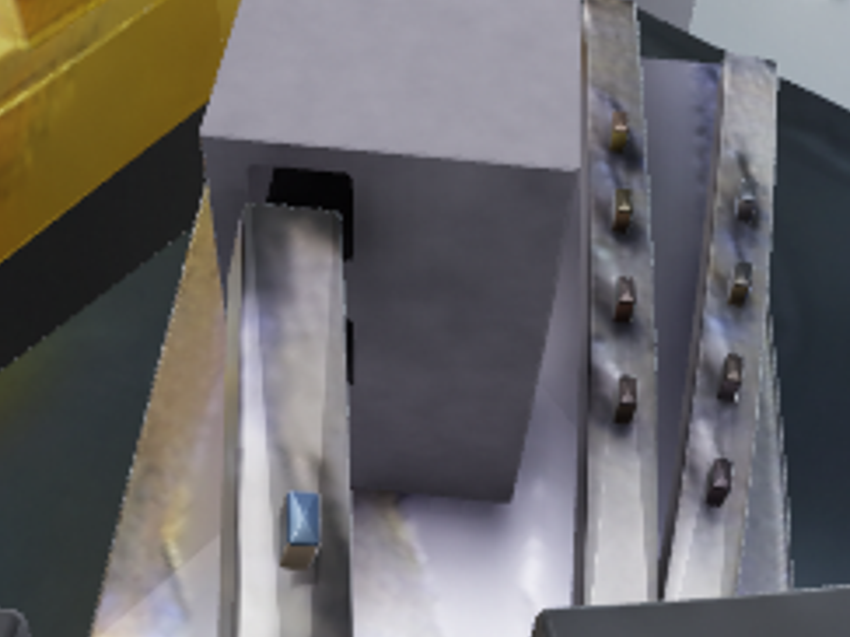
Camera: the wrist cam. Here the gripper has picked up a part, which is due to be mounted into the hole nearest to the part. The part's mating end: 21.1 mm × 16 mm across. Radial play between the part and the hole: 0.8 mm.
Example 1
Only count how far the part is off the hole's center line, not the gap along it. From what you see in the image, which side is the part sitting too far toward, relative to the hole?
The left

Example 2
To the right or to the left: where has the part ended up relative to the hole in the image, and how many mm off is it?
To the left, 2 mm

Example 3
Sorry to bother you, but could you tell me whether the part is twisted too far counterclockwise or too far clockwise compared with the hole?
Clockwise

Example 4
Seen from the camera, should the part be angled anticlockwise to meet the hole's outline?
Yes

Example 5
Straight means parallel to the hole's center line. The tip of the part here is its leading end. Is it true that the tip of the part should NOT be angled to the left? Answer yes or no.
yes
